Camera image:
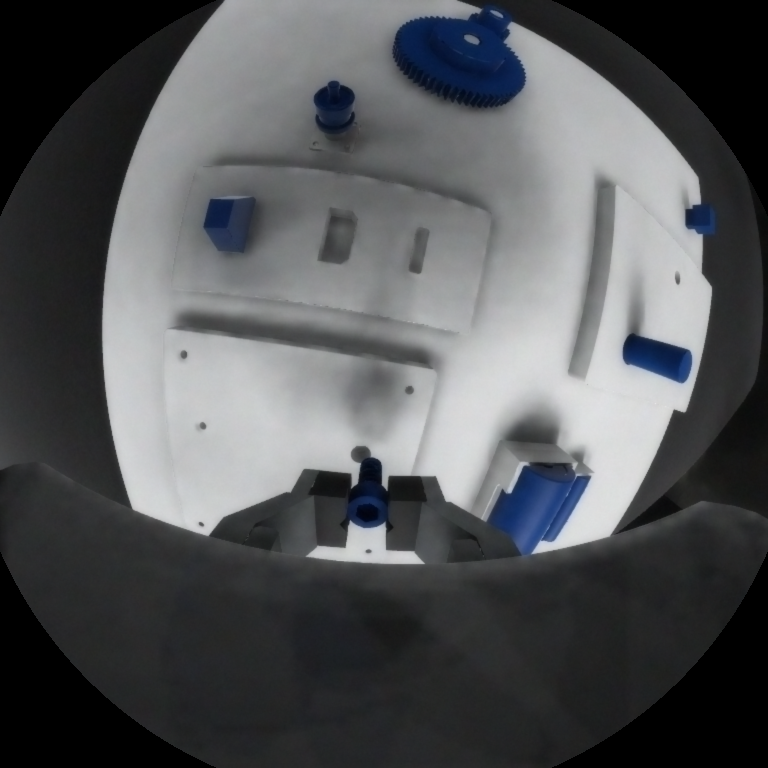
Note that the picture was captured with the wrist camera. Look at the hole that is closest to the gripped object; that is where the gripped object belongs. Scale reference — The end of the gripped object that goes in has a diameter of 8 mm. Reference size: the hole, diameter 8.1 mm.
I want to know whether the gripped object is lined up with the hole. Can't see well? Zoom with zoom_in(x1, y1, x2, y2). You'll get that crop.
zoom_in(310, 400, 440, 530)
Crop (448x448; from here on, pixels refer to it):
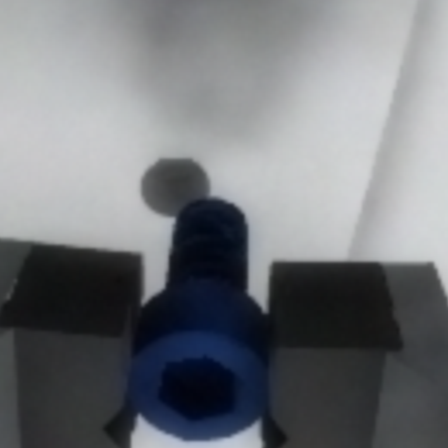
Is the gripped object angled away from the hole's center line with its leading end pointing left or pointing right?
right
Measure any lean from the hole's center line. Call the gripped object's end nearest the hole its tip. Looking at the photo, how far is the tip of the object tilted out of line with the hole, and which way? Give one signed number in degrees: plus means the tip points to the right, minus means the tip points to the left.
6°
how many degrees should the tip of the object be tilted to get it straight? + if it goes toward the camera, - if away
+4°
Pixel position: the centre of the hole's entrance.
[175, 187]
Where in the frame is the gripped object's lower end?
[211, 227]
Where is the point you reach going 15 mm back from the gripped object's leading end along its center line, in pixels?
[205, 303]
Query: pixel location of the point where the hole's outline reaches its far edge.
[179, 216]
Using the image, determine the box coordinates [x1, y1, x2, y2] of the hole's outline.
[141, 158, 209, 216]
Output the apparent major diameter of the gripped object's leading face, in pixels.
74
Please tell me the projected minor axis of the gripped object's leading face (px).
63
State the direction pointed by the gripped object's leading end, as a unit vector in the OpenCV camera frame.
[0.00, -0.23, 0.97]
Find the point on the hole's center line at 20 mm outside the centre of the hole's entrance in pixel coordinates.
[185, 289]
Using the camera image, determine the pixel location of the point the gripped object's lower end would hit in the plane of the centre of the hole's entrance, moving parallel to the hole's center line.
[204, 180]
